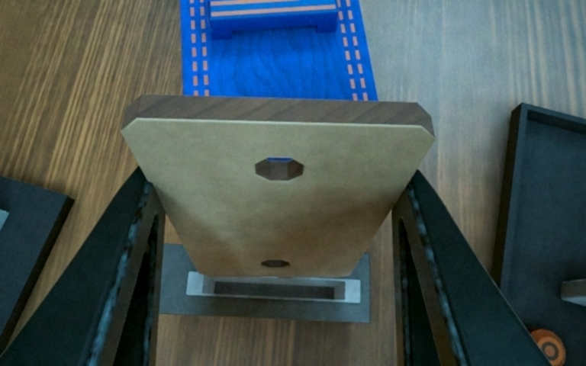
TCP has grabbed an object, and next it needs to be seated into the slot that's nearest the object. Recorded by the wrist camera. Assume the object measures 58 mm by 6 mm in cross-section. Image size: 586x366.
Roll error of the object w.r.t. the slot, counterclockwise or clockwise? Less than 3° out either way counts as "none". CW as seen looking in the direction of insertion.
none
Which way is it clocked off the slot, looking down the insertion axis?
Counterclockwise
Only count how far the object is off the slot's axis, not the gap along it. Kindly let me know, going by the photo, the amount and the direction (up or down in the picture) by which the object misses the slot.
Up, 5.8 mm
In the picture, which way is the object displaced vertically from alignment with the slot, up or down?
Up
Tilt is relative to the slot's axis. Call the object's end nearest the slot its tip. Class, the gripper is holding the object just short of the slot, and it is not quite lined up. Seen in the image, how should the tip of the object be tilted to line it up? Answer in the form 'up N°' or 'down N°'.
up 10°
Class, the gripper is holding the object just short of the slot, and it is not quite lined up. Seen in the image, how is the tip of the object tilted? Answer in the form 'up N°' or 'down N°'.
down 10°
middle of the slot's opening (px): [274, 287]
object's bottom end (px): [275, 269]
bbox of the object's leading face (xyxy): [206, 261, 342, 278]
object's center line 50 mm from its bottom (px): [276, 221]
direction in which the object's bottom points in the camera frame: [-0.05, 0.46, 0.88]
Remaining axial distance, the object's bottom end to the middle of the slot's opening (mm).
Can't tell exactly when looking along the axis: roughly 2 to 21 mm. A side view would help.
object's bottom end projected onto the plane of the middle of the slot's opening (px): [275, 273]
